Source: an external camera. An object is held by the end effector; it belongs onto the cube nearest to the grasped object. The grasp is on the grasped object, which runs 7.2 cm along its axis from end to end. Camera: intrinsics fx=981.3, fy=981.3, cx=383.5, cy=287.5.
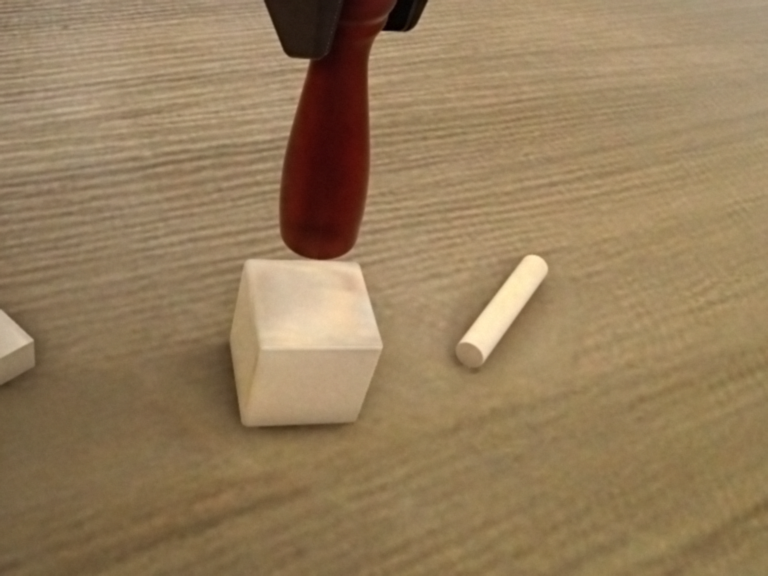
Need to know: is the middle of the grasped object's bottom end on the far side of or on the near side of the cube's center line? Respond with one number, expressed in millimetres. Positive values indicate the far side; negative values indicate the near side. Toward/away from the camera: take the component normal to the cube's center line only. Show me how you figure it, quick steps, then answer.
Lower end at (318, 234), cube at (312, 299)
Gap along the axis ≈ 17.8 mm
Pushed straight on, it lands at (305, 289)
Its miss has a component of 8.3 px to the far side
Scale that way ≈ 2.89 px/mm
Offset = 8.3 / 2.89 = 2.9 mm
So: +2.9

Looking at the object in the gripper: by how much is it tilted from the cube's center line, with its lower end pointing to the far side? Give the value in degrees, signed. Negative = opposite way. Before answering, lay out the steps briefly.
Lower end at (318, 234)
50 mm back along its center line: (338, 45)
If it were straight, that would be at (365, 41)
The difference has a component of 9.5 px to the near side
At about 2.6 px/mm, that's 9.5 / 2.6 = 3.7 mm
Its back end leans asin(3.7 / 50) = 4° that way, so its lower end points to the far side
So: +4

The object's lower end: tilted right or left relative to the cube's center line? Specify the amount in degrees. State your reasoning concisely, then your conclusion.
Lower end at (318, 234)
50 mm back along its center line: (338, 45)
If it were straight, that would be at (365, 41)
The difference has a component of 25.0 px left
At about 5.24 px/mm, that's 25.0 / 5.24 = 4.8 mm
Its back end leans asin(4.8 / 50) = 6° that way, so its lower end points right
So: Right, 6 degrees
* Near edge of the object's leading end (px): (312, 261)
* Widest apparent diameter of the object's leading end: 79 px
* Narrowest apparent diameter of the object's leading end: 54 px
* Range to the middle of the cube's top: 23.3 cm
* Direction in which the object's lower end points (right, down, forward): [-0.12, 0.68, 0.72]
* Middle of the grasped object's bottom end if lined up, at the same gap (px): (326, 244)
